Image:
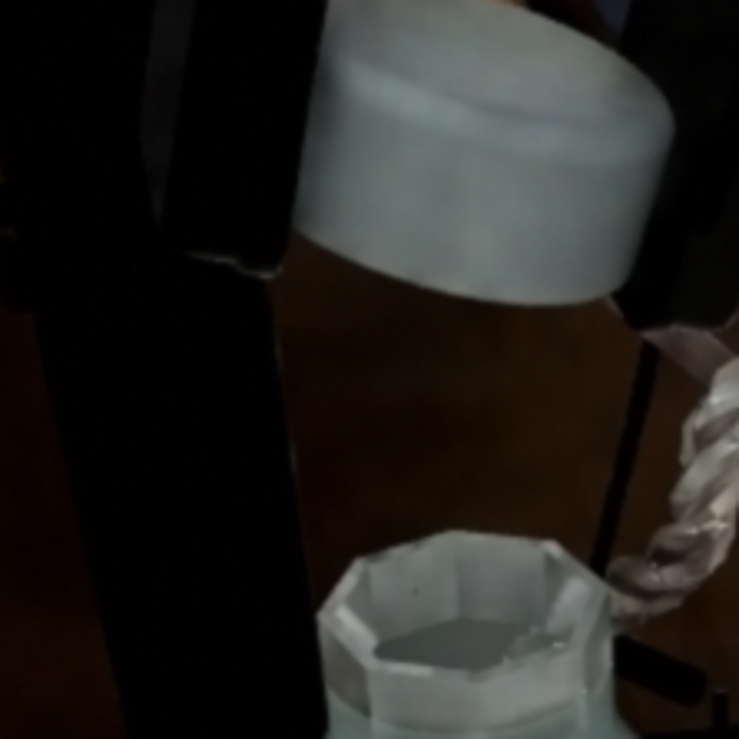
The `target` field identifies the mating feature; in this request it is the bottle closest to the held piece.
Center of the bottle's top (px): [464, 600]
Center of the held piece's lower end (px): [437, 209]
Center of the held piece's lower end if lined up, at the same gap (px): [432, 208]
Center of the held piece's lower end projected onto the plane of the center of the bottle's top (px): [468, 602]
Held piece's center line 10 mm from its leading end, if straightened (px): [425, 65]

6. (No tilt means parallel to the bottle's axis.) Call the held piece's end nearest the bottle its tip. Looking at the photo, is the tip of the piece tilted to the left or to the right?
To the left.

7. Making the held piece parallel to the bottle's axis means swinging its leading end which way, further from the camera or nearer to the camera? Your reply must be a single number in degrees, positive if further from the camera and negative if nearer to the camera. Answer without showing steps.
-3

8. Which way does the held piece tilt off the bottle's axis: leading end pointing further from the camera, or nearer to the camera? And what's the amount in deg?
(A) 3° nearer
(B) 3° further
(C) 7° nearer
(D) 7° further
B
